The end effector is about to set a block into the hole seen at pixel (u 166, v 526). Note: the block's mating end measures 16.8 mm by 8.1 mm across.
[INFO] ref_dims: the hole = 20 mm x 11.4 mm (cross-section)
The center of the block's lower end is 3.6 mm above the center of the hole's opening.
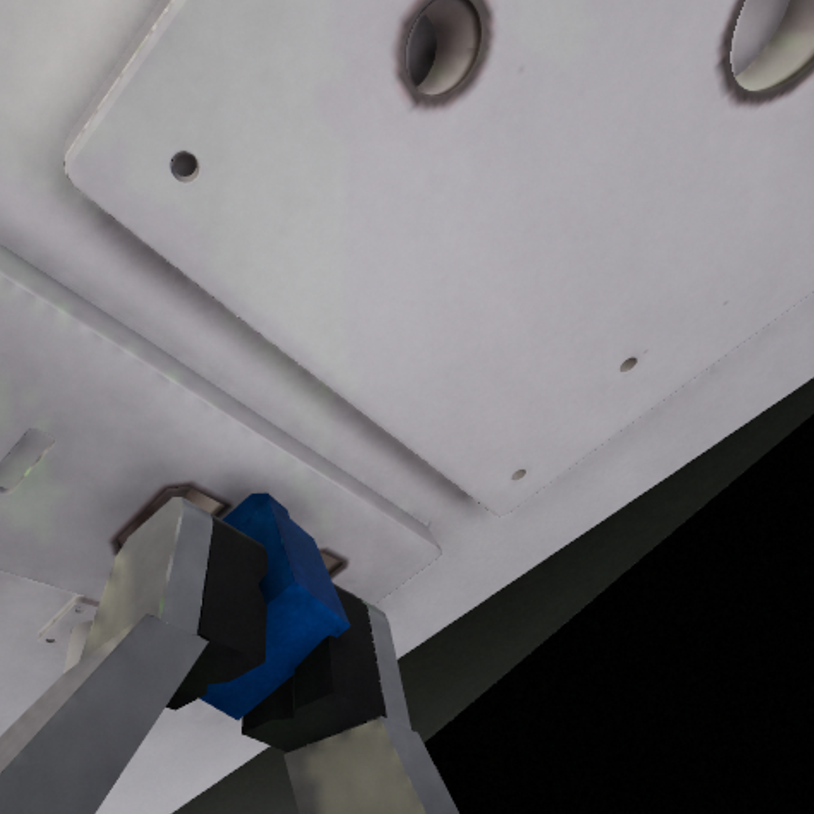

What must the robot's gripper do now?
Tilt the block's back end 13° further from the camera, pivoting on its leading end. Twist it 7° anticlockwise, as seen from its back end. Shift the block 13 mm to the left. Then push it straight in.
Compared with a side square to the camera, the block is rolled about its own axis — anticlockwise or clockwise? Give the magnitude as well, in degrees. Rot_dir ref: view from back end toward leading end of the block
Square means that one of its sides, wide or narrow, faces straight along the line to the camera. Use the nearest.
anticlockwise, 34°
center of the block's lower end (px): [240, 527]
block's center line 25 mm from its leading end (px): [264, 648]
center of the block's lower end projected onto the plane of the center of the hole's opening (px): [237, 512]
